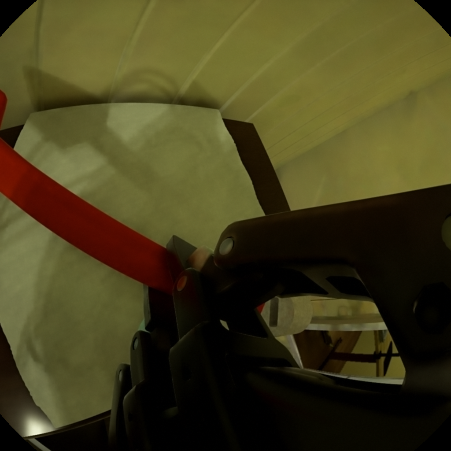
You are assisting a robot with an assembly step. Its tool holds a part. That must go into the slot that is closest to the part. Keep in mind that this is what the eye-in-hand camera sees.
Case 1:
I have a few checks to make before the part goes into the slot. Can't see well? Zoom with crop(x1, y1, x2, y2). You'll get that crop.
crop(210, 260, 310, 360)
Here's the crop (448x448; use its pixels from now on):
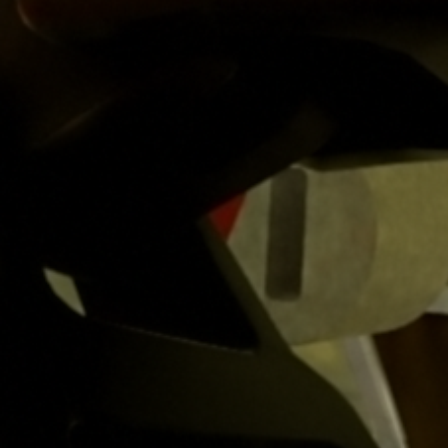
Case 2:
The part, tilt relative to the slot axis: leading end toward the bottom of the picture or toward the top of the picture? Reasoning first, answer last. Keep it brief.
Leading end at (221, 228)
10 mm back along its center line: (180, 214)
If it were straight, that would be at (173, 227)
The difference has a component of 13.7 px toward the top of the picture
At about 6.68 px/mm, that's 13.7 / 6.68 = 2.1 mm
Its tail end leans asin(2.1 / 10) = 12° that way, so its leading end points toward the bottom of the picture
Answer: Down
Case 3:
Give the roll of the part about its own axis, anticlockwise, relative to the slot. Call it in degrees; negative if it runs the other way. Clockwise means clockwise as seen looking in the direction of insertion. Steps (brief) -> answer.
Across its leading end, its midline runs from (198, 282) to (243, 174)
Matched to the slot, that would run from (209, 285) to (232, 172)
So it's rolled about 14° clockwise
Answer: -14
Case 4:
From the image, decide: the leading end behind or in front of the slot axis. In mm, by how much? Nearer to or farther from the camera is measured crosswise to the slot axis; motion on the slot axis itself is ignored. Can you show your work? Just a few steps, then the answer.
Leading end at (221, 228), slot at (286, 234)
Gap along the axis ≈ 14.6 mm
Pushed straight in, it lands at (283, 228)
Its miss has a component of 2.4 px away from the viewer
Scale that way ≈ 4.58 px/mm
Offset = 2.4 / 4.58 = 0.5 mm
Answer: Behind, 0.5 mm
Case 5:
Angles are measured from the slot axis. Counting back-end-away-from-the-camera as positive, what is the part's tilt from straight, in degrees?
-7 degrees
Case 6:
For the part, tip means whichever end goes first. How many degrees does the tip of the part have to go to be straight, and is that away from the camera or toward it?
7°, toward the camera
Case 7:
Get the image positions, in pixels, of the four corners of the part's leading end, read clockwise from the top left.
(230, 169), (257, 178), (212, 288), (185, 276)
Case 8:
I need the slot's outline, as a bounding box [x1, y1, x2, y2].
[263, 167, 307, 303]
